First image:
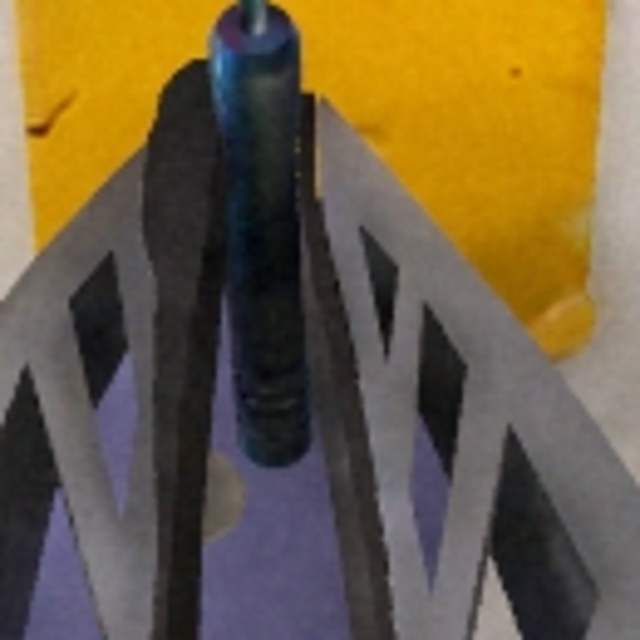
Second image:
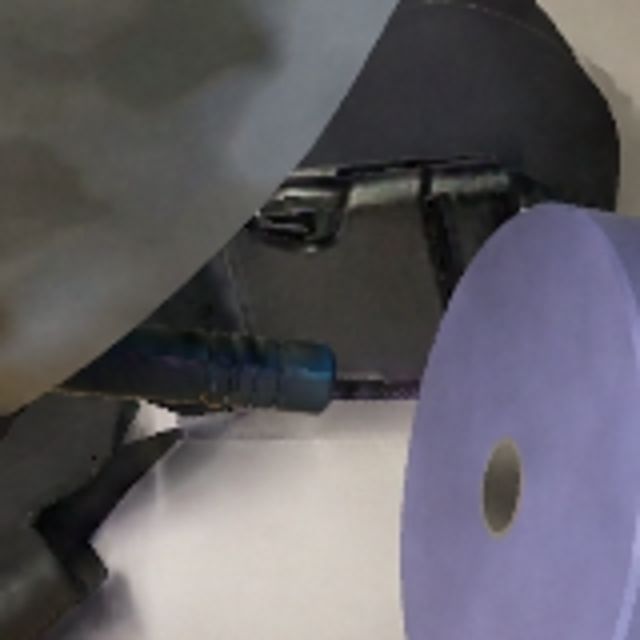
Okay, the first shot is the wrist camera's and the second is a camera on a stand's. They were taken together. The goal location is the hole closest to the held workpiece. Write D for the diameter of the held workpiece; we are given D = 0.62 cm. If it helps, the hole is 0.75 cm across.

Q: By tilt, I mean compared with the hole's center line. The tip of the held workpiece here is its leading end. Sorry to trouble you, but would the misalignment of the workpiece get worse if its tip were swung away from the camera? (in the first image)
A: No
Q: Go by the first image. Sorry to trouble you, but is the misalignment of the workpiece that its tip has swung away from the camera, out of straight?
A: No
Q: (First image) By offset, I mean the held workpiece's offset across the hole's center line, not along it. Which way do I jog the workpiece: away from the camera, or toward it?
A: away
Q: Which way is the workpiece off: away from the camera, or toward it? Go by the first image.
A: toward
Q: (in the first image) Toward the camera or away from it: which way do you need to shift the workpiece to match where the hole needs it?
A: Away
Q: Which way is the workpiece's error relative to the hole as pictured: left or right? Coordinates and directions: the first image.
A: Right
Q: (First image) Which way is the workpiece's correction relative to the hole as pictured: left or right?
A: Left
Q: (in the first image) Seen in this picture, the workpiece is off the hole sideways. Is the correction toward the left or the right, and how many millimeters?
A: Toward the left, 6.8 mm
